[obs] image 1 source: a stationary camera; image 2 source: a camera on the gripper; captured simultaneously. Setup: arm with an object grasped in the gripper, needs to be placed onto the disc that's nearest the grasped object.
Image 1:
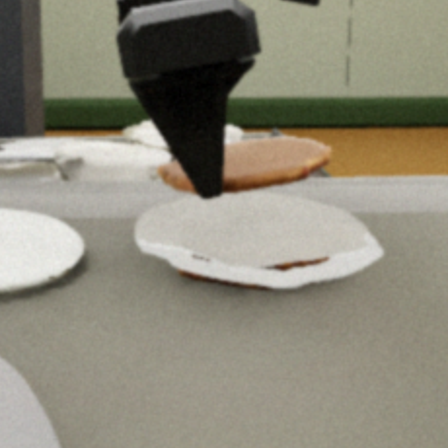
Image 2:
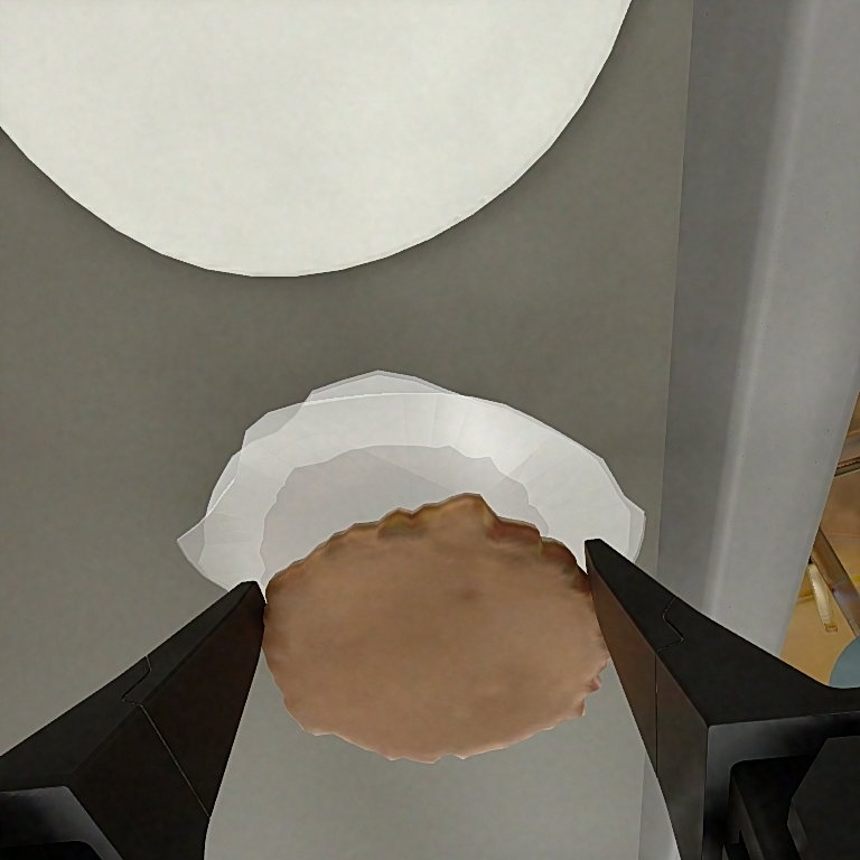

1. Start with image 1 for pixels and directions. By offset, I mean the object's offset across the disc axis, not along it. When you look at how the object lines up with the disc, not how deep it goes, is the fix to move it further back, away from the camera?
No

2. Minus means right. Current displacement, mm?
5.0 mm

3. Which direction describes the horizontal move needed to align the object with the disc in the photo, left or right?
Right

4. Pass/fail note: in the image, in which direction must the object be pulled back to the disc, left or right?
Right

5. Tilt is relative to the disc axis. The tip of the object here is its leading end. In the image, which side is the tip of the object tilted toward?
Right

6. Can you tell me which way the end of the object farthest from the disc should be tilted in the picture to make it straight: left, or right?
Right

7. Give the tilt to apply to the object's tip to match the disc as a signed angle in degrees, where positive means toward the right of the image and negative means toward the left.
-10°
